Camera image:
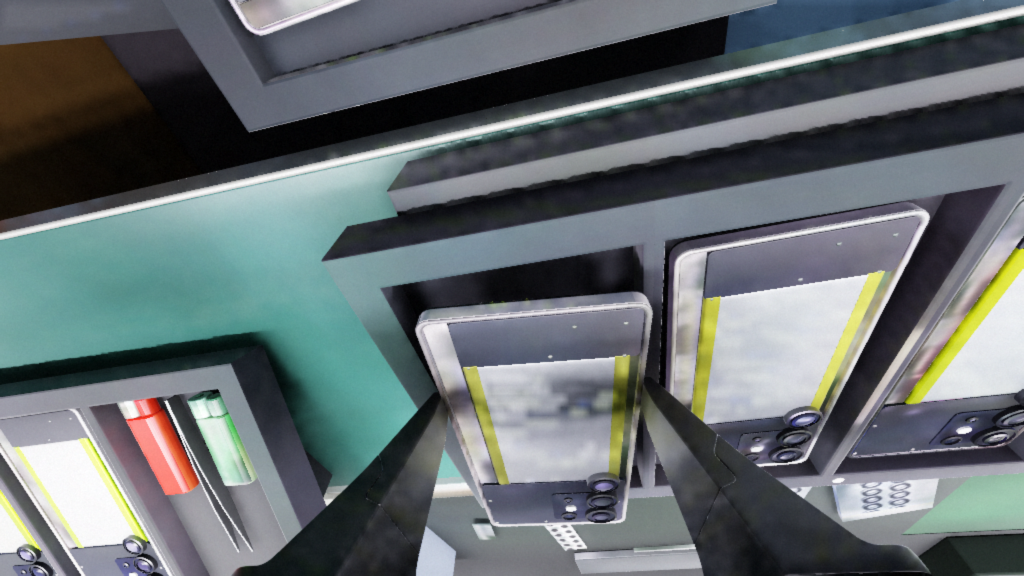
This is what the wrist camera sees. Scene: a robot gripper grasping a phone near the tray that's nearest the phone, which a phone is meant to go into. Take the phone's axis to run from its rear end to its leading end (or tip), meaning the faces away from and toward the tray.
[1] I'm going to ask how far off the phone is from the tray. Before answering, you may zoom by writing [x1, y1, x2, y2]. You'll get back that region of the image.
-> [200, 46, 730, 576]
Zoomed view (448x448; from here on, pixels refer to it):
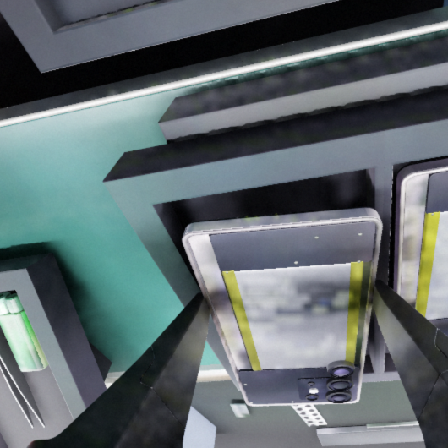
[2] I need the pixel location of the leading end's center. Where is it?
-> [293, 330]
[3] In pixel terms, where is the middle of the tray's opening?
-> [292, 311]
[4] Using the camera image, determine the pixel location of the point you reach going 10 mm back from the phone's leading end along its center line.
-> [294, 348]
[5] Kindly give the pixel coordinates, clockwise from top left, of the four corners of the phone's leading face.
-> [183, 221], [377, 204], [356, 393], [248, 397]
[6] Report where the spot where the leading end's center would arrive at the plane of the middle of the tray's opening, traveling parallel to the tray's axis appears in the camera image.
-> [292, 315]
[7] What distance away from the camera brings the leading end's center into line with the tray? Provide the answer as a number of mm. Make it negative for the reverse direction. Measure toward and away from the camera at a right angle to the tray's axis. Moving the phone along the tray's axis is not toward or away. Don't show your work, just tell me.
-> -3.8
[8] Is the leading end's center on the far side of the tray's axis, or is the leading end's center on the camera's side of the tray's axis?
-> Far side
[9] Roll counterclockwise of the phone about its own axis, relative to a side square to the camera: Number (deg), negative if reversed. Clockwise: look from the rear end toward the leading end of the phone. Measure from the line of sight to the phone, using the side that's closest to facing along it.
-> 2
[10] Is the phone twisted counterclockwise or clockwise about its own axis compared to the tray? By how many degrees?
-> Clockwise, 5°
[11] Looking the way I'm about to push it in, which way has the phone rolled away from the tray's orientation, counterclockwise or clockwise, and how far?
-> Clockwise, 5°.
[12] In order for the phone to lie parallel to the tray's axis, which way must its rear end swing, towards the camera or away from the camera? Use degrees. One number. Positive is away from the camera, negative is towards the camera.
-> 1
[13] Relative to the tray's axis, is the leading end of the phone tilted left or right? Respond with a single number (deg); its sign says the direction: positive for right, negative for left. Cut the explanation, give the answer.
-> 0
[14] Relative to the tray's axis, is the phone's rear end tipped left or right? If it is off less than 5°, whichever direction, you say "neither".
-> neither
